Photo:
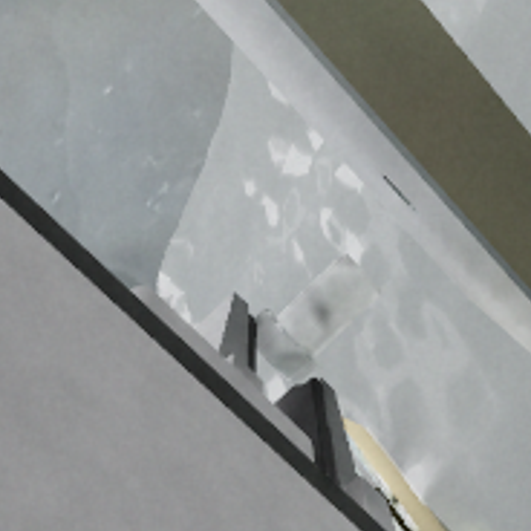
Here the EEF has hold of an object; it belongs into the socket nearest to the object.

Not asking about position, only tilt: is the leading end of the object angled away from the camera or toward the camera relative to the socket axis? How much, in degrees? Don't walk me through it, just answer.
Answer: 2.3° away
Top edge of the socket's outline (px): [381, 173]
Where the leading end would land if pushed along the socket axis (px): [421, 217]
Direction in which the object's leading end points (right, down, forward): [0.72, -0.68, -0.12]
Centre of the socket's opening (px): [402, 195]
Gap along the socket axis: 15.0 mm
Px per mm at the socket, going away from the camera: 0.3
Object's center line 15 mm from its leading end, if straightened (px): [309, 324]
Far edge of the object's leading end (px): [363, 271]
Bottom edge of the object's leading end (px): [383, 292]
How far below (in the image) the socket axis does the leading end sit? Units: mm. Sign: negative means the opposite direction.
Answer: 5.4
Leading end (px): [364, 271]
